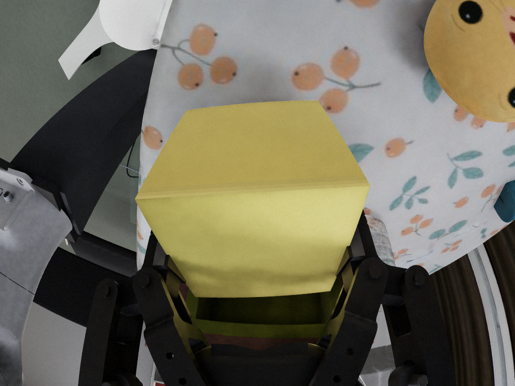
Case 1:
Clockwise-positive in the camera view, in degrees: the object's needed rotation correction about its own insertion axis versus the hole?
4°

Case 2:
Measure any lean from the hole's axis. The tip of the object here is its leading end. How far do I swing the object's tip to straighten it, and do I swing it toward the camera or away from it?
6°, away from the camera

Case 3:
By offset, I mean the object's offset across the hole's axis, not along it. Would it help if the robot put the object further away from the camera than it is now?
No

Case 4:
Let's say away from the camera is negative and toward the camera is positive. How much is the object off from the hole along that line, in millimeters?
-9 mm
